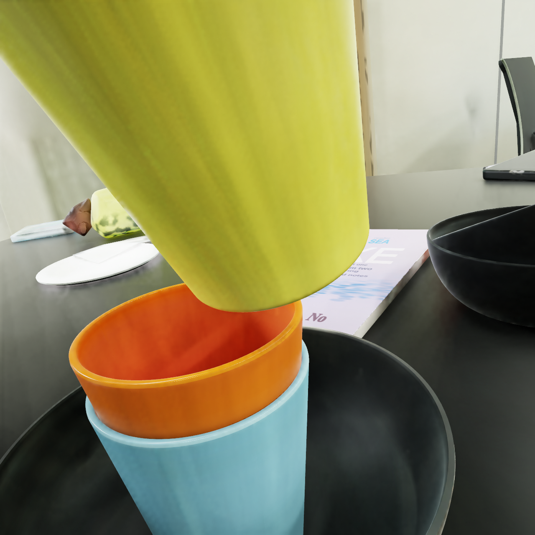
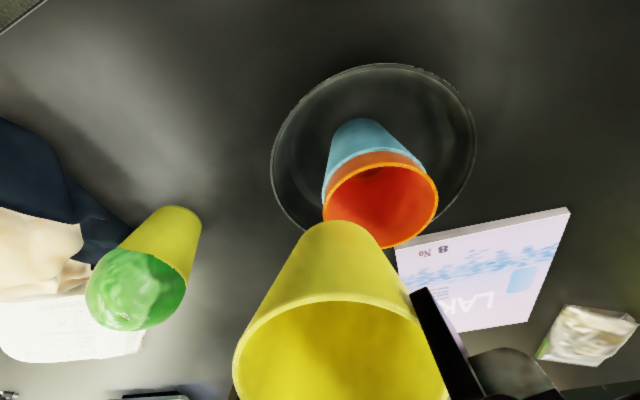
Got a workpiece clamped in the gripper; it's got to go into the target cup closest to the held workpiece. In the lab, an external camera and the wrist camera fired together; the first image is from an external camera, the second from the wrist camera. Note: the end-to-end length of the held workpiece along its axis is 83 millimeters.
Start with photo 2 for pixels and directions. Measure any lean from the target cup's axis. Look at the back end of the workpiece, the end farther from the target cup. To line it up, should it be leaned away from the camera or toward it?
Away
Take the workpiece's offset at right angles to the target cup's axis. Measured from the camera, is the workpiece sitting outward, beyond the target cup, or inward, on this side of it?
Outward
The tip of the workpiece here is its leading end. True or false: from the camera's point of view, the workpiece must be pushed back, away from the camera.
False
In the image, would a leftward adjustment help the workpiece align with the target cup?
No
